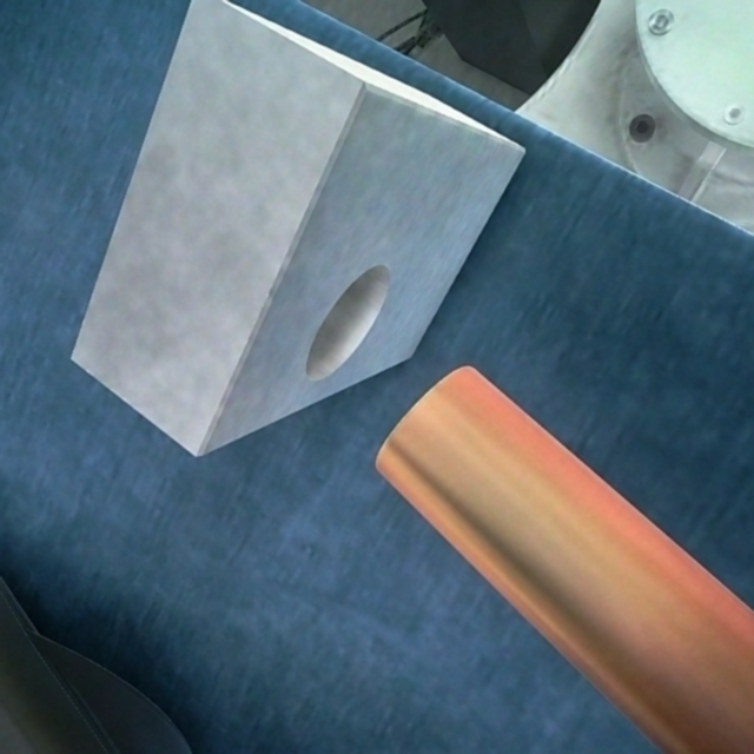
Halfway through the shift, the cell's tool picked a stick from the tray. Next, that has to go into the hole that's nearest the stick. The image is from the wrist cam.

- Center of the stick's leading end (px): (422, 416)
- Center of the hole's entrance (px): (349, 324)
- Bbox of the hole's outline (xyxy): [306, 265, 389, 381]
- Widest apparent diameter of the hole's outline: 136 px
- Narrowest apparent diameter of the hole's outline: 43 px
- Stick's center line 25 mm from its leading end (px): (532, 518)
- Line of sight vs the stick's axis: 79 degrees
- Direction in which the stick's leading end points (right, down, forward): [-0.70, -0.66, 0.28]
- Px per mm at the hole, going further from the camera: 1.7
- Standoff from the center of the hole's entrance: 22.2 mm
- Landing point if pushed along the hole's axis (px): (323, 348)
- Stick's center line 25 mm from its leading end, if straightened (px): (545, 501)

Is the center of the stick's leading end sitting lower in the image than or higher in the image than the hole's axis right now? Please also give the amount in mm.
6.4 mm lower

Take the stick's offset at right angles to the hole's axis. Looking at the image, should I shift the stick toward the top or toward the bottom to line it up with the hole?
Shift it toward the top of the image.

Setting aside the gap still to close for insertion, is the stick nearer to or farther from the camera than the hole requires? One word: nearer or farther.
nearer

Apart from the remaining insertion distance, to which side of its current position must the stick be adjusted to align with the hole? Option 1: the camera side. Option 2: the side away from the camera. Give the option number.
2

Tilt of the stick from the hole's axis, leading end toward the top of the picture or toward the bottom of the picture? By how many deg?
8 degrees up

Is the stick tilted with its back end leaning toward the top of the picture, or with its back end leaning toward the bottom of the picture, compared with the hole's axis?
Down

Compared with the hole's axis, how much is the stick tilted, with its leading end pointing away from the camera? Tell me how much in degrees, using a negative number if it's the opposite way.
2
